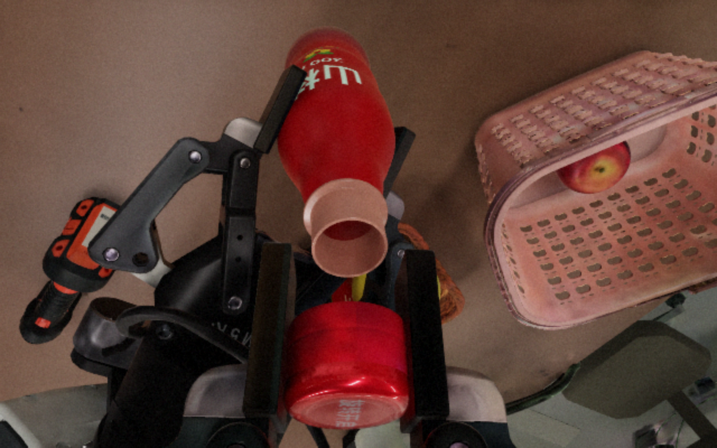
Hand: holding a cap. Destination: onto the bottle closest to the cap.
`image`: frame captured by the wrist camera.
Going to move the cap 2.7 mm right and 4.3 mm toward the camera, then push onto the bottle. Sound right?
Not yet. That move goes the wrong way. Swing the cap's back end 4 degrees right and 14 degrees toward the camera, pivoting on its leading end. Move the cap 2.7 mm right and 4.3 mm away from the camera. Then guide it straight on.

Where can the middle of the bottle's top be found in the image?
(350, 249)

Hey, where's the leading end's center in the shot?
(347, 330)

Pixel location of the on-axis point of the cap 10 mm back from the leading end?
(348, 371)

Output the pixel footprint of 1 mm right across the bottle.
3.3

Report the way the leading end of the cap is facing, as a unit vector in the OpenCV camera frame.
[-0.03, -0.77, 0.64]

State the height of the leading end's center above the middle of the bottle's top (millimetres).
35.4

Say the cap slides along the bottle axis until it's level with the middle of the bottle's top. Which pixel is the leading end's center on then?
(340, 239)
